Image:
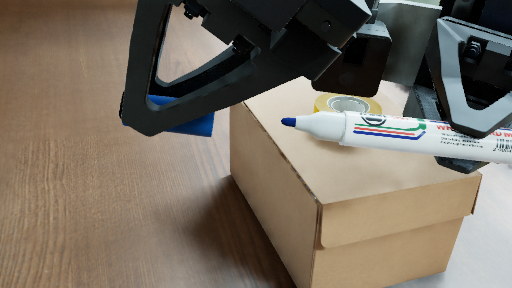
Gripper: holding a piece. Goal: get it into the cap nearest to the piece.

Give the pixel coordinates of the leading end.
(280, 120)
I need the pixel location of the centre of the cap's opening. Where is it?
(213, 120)
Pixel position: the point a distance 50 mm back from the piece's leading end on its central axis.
(391, 133)
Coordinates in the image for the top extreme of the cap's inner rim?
(215, 104)
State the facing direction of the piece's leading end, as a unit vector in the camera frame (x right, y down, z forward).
[-0.99, -0.11, -0.06]
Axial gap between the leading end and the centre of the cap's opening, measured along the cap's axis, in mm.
29.4 mm
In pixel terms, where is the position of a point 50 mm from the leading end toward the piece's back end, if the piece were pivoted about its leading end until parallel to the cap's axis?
(391, 134)
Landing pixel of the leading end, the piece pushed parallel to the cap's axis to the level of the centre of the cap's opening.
(214, 112)
